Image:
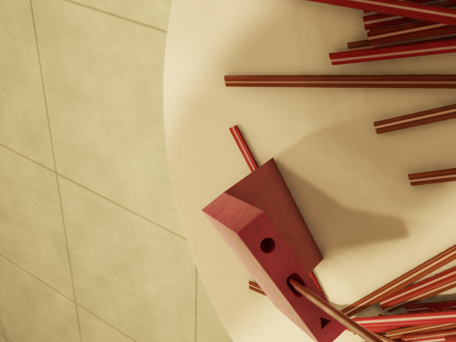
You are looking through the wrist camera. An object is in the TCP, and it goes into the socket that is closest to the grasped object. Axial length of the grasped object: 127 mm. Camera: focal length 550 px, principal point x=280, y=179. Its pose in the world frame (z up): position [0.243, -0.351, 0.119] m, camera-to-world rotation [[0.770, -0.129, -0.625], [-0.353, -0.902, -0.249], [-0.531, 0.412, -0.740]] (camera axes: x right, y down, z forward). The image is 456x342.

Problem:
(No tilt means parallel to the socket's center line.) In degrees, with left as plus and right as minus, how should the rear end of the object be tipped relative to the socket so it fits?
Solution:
-5°
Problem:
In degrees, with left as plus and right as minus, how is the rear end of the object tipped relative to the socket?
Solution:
+5°
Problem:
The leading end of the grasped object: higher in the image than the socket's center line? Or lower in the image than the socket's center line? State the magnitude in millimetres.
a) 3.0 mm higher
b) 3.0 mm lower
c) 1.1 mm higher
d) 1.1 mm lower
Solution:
a
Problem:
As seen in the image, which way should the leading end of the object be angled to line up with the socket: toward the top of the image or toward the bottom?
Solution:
top
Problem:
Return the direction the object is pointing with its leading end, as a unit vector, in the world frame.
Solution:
[-0.82, -0.10, -0.57]
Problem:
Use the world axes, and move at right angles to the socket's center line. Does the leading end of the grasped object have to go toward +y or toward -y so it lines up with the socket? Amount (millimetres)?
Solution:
4.4 mm -y
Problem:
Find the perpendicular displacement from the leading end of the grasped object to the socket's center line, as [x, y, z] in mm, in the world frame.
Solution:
[1.5, -4.4, -2.4]
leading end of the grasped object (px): x=294, y=284
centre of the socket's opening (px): x=296, y=285
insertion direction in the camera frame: [-0.37, -0.11, 0.92]
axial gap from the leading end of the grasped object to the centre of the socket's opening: 7.4 mm
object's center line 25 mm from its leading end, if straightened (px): x=322, y=304
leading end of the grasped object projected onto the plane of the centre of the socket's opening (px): x=287, y=279
